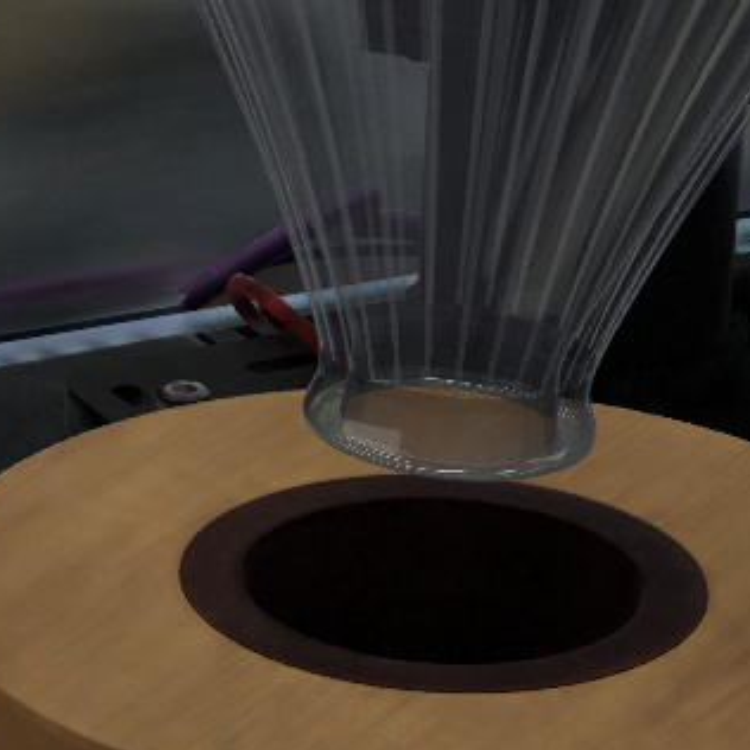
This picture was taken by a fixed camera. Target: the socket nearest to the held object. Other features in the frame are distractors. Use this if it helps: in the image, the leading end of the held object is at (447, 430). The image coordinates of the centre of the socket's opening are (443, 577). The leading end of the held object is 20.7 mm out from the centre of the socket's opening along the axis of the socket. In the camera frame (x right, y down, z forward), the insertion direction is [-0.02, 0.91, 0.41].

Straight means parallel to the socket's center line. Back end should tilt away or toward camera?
toward

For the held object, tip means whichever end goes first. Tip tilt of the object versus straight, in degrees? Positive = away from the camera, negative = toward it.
-2°

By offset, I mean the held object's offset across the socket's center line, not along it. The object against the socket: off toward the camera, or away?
toward the camera

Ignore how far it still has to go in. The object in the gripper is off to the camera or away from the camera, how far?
To the camera, 5.2 mm.
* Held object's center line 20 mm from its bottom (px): (466, 264)
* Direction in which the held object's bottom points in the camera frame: [-0.08, 0.92, 0.38]
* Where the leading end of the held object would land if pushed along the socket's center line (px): (439, 595)
